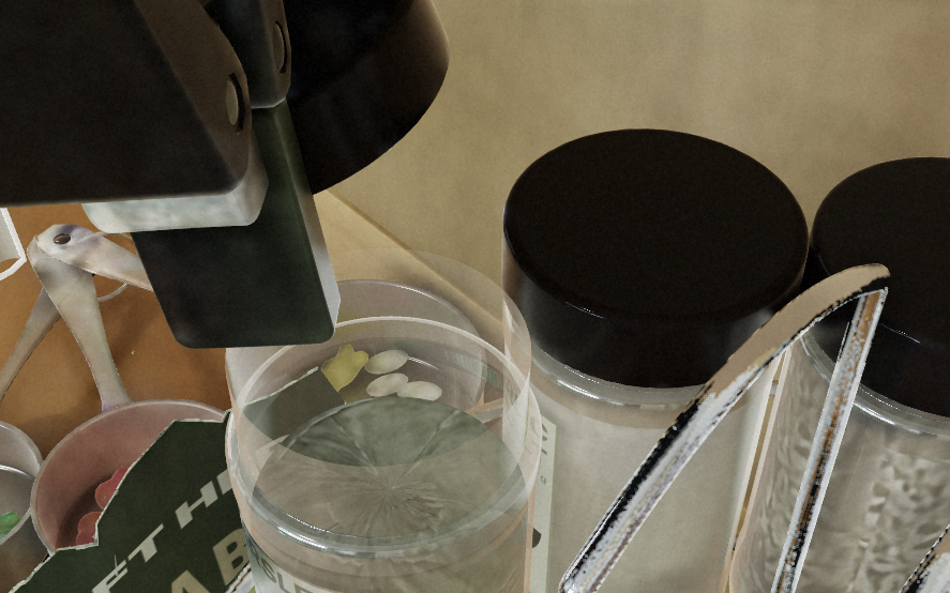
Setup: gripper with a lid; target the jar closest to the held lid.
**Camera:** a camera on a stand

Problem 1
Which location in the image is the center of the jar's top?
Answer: [384, 420]
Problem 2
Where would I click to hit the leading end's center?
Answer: [294, 100]
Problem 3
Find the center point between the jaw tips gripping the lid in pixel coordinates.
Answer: [291, 214]
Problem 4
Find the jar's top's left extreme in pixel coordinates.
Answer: [223, 436]
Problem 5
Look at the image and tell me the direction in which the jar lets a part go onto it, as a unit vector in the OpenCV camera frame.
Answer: [-0.03, 0.70, 0.71]
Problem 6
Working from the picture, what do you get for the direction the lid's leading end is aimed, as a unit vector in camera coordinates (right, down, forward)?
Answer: [0.30, 0.65, 0.70]
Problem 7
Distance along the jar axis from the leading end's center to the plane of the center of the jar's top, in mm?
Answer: 34.2 mm
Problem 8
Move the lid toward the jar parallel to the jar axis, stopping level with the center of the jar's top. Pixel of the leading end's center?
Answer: [315, 286]
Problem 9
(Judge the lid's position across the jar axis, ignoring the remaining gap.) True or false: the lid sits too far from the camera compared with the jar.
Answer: True
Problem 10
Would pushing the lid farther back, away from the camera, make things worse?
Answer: Yes
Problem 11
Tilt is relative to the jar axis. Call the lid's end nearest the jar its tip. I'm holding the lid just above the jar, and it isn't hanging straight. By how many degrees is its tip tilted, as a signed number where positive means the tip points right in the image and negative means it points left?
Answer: 19°
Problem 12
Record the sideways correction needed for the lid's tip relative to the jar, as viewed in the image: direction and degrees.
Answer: Left, 19°
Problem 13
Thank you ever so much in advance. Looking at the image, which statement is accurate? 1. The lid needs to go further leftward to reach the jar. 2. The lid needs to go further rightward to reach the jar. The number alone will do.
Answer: 2
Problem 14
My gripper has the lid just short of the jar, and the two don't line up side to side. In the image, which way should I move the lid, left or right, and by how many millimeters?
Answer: Right, 8.2 mm
